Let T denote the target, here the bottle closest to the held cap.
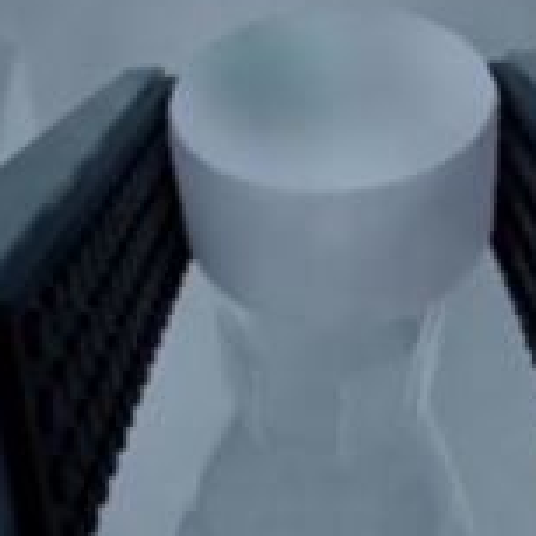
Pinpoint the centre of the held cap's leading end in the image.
(340, 226)
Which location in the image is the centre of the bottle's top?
(330, 301)
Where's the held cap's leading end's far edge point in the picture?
(344, 136)
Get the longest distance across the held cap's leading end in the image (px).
299 px
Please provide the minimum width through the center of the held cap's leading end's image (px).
198 px
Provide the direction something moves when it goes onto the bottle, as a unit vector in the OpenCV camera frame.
[-0.05, 0.62, 0.78]
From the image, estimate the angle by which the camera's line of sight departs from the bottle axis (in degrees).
43°
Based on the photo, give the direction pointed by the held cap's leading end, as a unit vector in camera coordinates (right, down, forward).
[0.03, 0.64, 0.76]
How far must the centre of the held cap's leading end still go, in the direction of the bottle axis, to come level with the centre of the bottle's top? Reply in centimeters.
1.61 cm
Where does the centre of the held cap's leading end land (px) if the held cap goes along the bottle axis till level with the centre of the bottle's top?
(335, 325)
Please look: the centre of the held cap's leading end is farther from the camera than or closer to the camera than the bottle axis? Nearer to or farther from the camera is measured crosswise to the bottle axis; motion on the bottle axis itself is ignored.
Closer
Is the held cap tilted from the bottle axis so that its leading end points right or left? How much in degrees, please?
Right, 5°
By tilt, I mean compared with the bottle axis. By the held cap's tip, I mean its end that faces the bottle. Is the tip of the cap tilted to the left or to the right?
The tip is tilted to the right.
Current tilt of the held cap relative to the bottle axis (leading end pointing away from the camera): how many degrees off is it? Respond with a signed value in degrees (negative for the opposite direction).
-2
